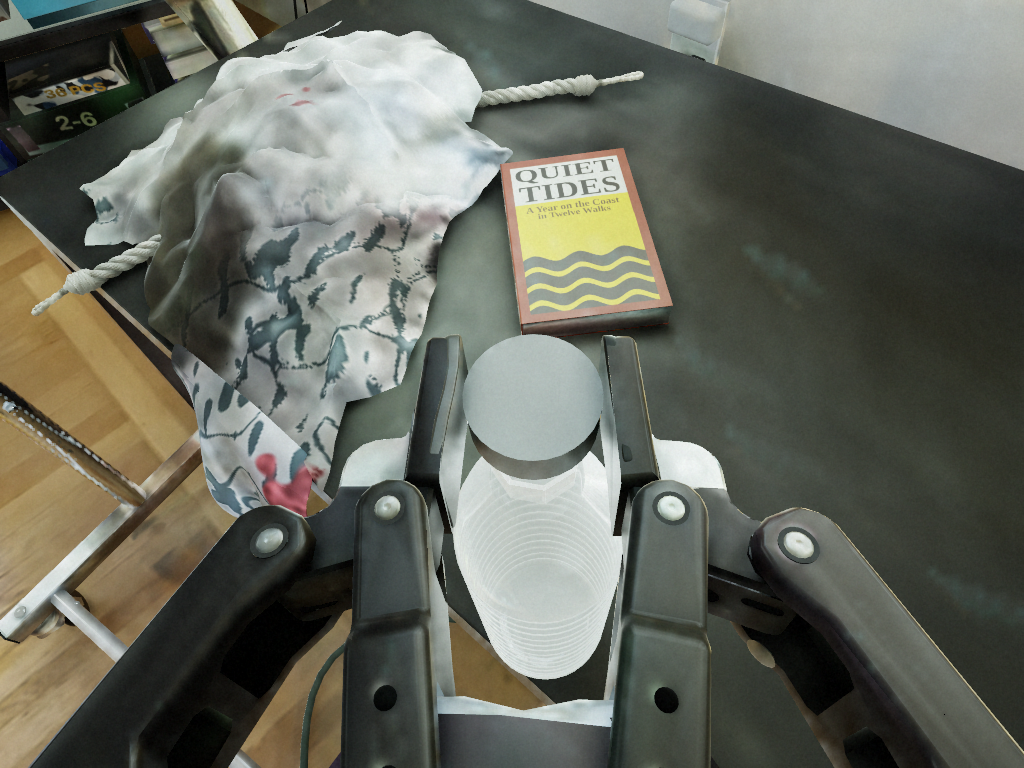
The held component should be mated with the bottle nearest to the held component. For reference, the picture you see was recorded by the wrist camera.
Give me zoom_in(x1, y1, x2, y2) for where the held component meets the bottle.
zoom_in(410, 350, 650, 590)
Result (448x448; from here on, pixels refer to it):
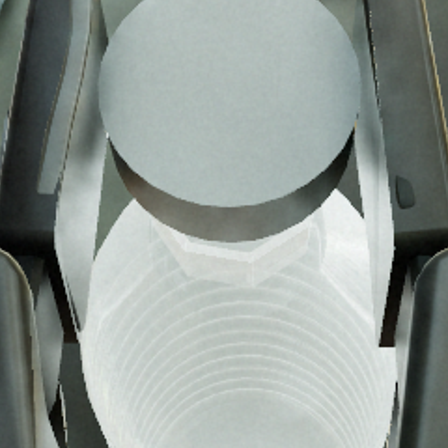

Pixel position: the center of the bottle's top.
x=233, y=183

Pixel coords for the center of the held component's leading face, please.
x=230, y=126

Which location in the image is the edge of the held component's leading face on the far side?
x=225, y=20

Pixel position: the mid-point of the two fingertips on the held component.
x=231, y=24

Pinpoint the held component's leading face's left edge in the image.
x=109, y=132

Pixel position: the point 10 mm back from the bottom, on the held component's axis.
x=229, y=90

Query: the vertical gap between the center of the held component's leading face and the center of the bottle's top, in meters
0.0257

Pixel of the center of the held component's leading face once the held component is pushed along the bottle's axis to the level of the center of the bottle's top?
x=235, y=219

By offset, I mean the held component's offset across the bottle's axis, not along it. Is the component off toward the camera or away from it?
toward

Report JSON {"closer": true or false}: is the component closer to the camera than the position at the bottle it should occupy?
{"closer": true}

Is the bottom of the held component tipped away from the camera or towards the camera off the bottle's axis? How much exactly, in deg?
7° away

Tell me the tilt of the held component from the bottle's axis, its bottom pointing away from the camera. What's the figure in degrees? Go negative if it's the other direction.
7

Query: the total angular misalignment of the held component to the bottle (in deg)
7
